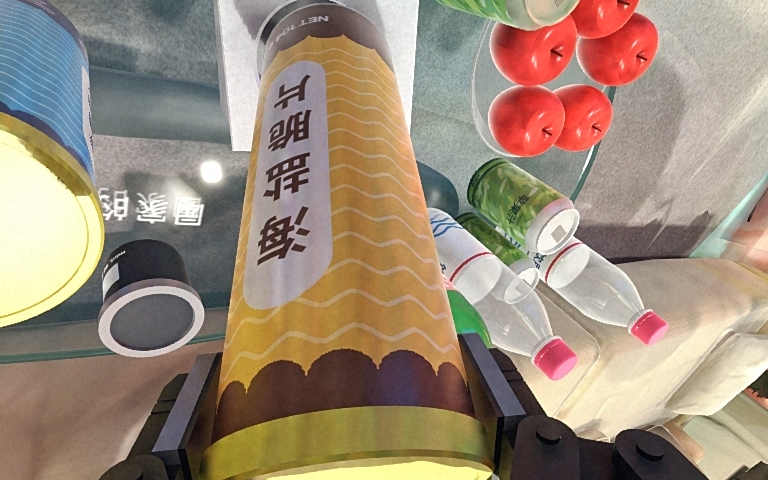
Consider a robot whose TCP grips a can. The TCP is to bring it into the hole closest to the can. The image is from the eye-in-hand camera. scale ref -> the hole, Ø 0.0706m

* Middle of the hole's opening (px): (316, 67)
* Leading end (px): (329, 69)
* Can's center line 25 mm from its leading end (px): (330, 95)
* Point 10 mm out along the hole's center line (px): (316, 68)
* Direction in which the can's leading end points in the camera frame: [-0.11, -0.77, 0.63]
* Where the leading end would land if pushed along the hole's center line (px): (329, 67)
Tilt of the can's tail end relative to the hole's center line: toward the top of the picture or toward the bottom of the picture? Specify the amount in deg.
Down, 26 degrees
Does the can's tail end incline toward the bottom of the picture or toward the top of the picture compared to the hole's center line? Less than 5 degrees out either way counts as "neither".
Down
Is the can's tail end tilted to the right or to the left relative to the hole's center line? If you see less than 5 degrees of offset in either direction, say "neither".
neither
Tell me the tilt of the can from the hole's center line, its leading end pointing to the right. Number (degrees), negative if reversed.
0
